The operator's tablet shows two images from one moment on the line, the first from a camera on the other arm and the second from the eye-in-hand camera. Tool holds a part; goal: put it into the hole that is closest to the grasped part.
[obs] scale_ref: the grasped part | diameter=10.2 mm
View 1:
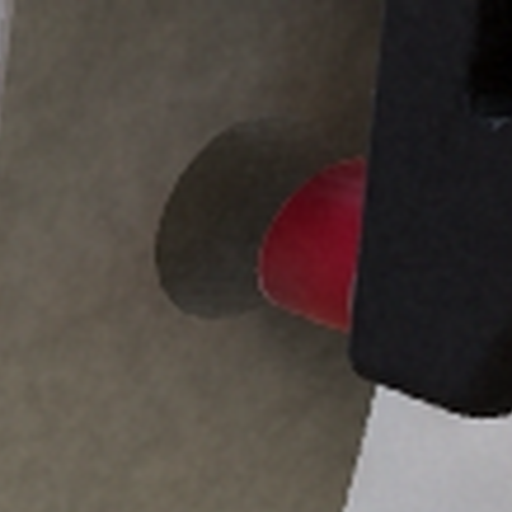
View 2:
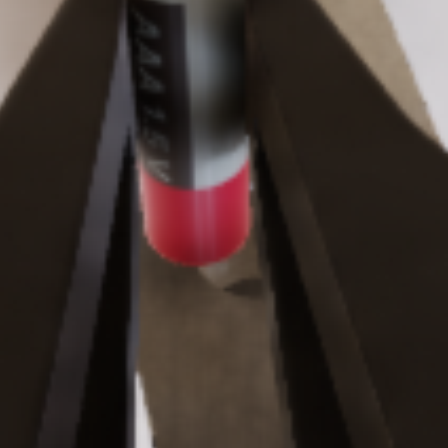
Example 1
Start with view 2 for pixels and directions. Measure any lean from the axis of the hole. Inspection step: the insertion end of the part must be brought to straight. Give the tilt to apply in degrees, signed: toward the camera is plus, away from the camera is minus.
-9.1°
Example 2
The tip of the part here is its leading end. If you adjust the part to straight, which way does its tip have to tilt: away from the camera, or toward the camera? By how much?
Away from the camera, 9.1 degrees
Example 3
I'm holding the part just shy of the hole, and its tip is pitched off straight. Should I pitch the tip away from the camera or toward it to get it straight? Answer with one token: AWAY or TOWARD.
AWAY
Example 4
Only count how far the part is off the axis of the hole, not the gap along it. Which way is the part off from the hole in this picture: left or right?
left
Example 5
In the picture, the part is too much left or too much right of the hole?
Too much left
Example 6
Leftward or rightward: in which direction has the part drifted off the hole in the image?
Leftward
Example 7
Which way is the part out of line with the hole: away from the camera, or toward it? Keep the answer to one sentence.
It is out of line away from the camera.
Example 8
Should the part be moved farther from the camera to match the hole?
No
